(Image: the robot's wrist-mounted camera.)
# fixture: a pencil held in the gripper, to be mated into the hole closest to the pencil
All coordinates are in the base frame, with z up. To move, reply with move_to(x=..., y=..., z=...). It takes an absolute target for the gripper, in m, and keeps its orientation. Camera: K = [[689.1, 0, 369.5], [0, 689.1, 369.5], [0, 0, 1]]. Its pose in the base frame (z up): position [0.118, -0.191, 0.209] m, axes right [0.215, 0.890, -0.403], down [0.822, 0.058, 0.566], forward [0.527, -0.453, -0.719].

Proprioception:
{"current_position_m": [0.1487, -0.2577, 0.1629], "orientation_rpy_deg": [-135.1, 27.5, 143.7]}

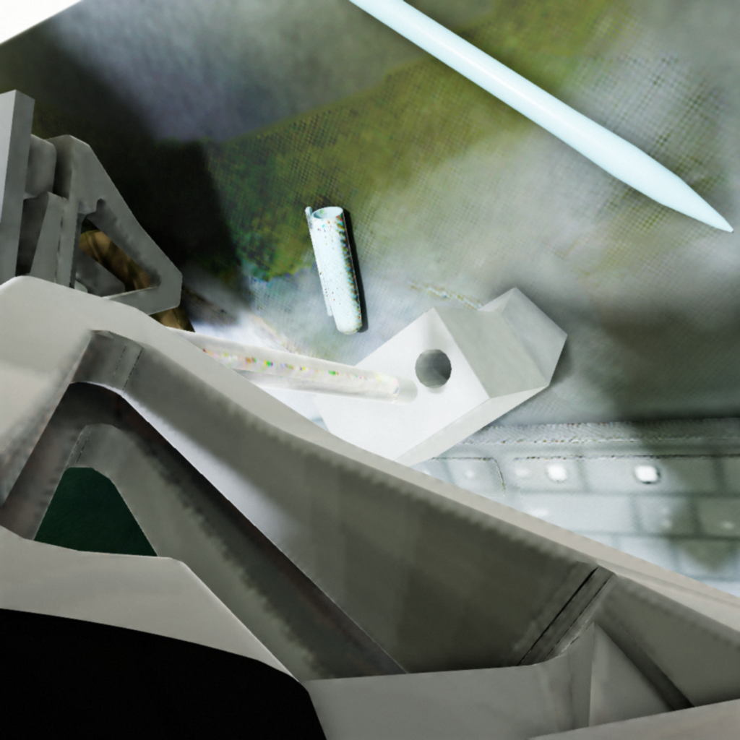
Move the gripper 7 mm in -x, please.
move_to(x=0.1417, y=-0.2577, z=0.1629)
